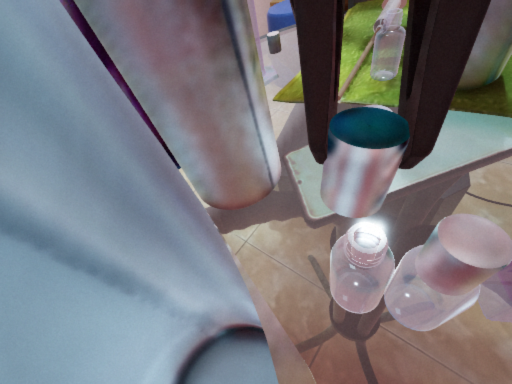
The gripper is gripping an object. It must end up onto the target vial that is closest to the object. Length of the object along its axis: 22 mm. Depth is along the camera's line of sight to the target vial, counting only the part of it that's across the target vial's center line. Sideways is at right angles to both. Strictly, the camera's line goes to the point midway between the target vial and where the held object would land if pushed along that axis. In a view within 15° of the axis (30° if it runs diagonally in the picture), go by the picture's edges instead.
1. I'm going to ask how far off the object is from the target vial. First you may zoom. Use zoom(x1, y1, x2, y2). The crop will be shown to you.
zoom(240, 100, 470, 330)
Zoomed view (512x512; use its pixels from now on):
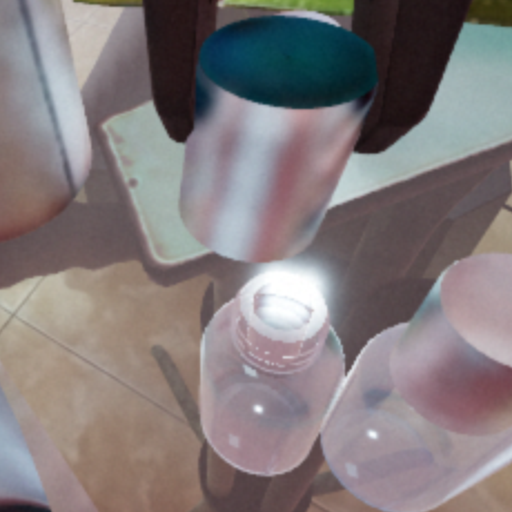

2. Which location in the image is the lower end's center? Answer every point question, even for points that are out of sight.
[246, 209]

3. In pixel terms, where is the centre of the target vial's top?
[282, 305]

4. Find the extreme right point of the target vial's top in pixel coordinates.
[327, 315]

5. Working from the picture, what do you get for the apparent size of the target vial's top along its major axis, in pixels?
91 px

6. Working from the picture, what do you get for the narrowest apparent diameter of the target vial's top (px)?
70 px

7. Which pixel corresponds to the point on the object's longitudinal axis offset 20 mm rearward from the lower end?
[282, 72]

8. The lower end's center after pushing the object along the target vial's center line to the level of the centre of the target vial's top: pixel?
[236, 298]

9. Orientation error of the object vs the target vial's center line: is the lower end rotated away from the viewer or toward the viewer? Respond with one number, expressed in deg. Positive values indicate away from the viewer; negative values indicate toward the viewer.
-5

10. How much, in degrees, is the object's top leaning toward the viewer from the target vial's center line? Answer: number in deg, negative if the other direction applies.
-5

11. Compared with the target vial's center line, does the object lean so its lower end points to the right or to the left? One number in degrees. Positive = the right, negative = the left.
-5

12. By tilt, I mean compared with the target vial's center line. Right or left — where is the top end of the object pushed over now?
It is pushed over to the right.
